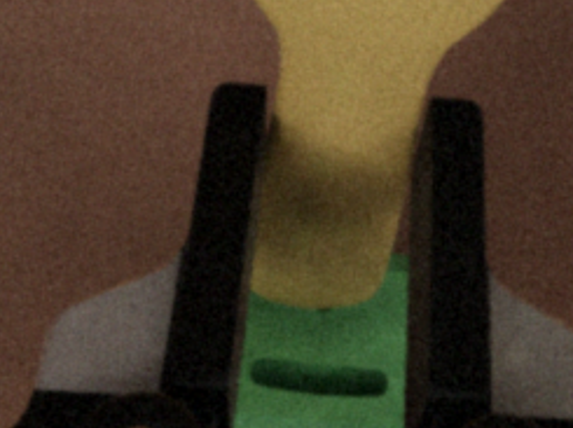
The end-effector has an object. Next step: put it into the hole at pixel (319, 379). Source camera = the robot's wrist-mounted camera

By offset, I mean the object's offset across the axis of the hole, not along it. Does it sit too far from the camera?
Yes.

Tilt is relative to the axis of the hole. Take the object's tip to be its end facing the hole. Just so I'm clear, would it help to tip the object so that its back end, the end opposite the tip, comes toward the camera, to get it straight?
No

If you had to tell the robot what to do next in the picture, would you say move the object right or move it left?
I'd say move it right.
